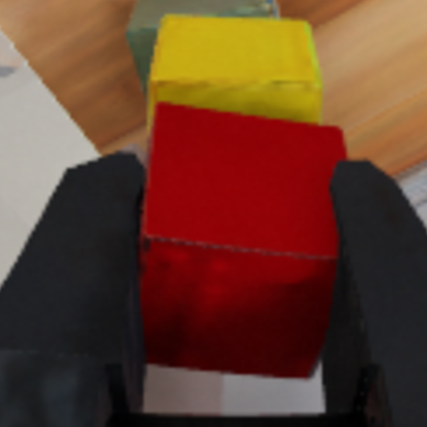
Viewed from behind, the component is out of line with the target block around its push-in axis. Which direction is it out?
Clockwise
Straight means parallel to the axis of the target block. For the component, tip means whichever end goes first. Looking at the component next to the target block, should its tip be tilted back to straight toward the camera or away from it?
Its tip should be tilted back away from the camera.
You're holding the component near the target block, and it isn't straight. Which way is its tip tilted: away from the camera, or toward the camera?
toward
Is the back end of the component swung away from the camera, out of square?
Yes
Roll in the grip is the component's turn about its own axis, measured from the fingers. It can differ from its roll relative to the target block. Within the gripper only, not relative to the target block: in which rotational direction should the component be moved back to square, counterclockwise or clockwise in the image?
Counterclockwise
